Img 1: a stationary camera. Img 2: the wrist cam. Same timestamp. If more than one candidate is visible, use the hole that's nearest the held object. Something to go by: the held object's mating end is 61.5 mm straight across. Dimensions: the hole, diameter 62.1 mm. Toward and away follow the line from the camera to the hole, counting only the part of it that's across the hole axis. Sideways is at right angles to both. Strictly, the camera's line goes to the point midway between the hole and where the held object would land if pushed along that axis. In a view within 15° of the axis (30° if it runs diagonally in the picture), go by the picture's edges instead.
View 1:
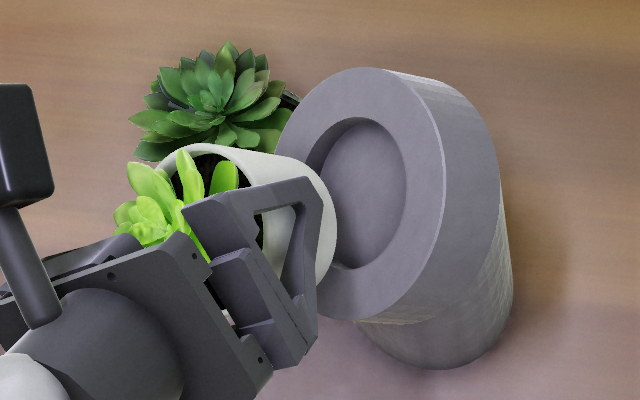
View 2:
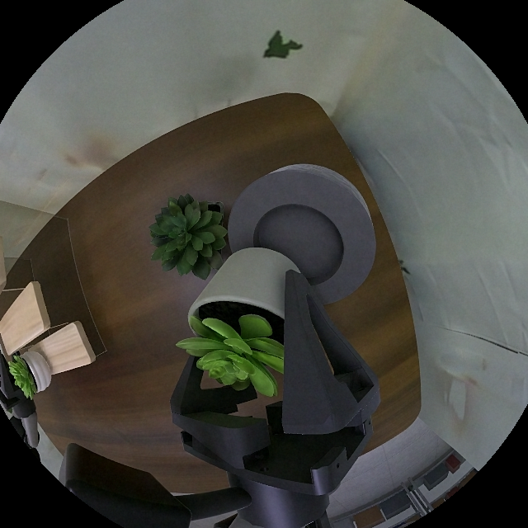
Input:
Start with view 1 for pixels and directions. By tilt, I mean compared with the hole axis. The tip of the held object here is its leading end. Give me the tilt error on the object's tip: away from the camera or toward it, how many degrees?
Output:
Away from the camera, 8°
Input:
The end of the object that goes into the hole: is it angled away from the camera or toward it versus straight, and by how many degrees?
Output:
Away from the camera, 8°
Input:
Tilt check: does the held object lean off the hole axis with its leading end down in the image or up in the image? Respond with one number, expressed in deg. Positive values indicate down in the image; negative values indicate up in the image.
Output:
-6
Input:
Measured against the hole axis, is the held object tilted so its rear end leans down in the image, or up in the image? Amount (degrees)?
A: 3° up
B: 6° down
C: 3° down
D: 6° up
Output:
B
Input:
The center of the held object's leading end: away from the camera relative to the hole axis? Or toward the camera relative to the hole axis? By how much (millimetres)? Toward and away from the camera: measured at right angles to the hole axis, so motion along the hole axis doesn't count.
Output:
away, 29 mm
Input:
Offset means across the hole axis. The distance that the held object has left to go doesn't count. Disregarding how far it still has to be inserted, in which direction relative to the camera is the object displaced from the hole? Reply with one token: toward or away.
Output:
away
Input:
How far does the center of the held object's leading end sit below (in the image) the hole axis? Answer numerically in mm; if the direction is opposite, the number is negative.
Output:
18
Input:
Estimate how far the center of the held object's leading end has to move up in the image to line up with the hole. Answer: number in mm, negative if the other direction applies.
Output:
18
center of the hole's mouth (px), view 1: (350, 193)
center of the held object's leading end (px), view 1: (282, 228)
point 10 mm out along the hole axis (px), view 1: (333, 190)
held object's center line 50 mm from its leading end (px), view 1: (201, 232)
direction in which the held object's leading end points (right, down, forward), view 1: [0.62, -0.02, 0.78]
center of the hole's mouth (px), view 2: (296, 249)
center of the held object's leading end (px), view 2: (262, 280)
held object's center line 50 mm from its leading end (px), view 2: (244, 338)
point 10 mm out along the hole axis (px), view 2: (292, 257)
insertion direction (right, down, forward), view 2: [0.36, -0.54, 0.76]
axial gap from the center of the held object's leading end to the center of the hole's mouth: 8 mm
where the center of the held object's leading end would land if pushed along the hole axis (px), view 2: (265, 274)
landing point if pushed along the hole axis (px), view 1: (296, 230)
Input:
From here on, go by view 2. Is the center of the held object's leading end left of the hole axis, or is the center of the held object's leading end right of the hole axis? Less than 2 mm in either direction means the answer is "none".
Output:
left
